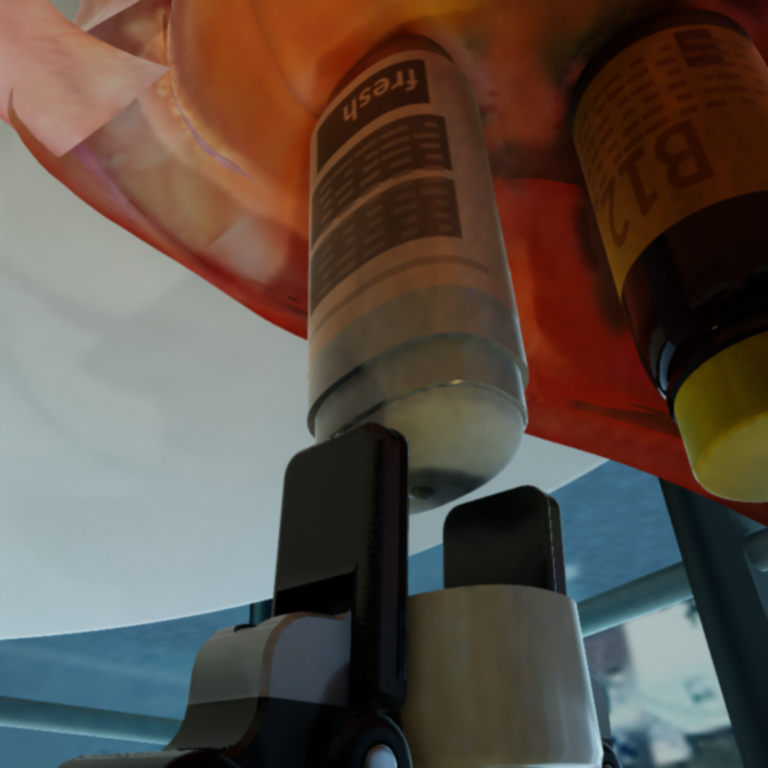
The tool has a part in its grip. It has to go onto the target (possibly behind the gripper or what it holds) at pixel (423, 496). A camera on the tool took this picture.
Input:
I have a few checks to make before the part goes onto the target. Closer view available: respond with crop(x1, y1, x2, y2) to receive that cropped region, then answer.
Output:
crop(160, 338, 590, 768)
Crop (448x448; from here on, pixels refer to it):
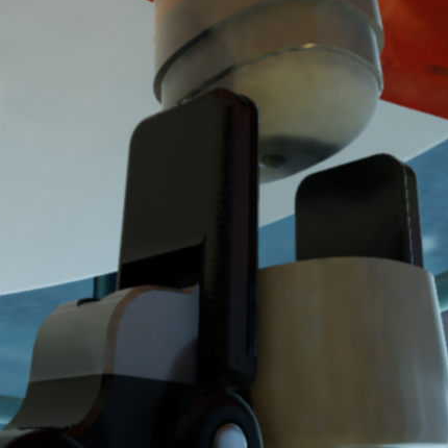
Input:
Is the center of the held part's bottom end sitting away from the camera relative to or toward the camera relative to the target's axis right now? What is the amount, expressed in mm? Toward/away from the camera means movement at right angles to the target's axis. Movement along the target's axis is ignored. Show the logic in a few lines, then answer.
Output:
Leading end at (282, 301), target at (274, 164)
Gap along the axis ≈ 23.8 mm
Pushed straight on, it lands at (269, 154)
Its miss has a component of 10.8 px toward the camera
Scale that way ≈ 2.93 px/mm
Offset = 10.8 / 2.93 = 3.7 mm
Answer: toward, 3.7 mm
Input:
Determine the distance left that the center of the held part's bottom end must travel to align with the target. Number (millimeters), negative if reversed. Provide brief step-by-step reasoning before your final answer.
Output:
Leading end at (282, 301), target at (274, 164)
Gap along the axis ≈ 23.8 mm
Pushed straight on, it lands at (269, 154)
Its miss has a component of 3.7 px left
Scale that way ≈ 6.21 px/mm
Offset = 3.7 / 6.21 = 0.6 mm
Answer: -0.6
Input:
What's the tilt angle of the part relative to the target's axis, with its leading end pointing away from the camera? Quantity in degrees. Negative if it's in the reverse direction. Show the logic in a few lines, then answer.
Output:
If it were straight, the part would be seen about 72° from end-on
It's seen about 77° from end-on
Its tail end leans 77 - 72 = 5° away from the camera, so its leading end points toward the camera
Answer: -5
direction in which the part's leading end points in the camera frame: [-0.06, -0.86, 0.51]
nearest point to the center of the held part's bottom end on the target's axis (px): (287, 309)
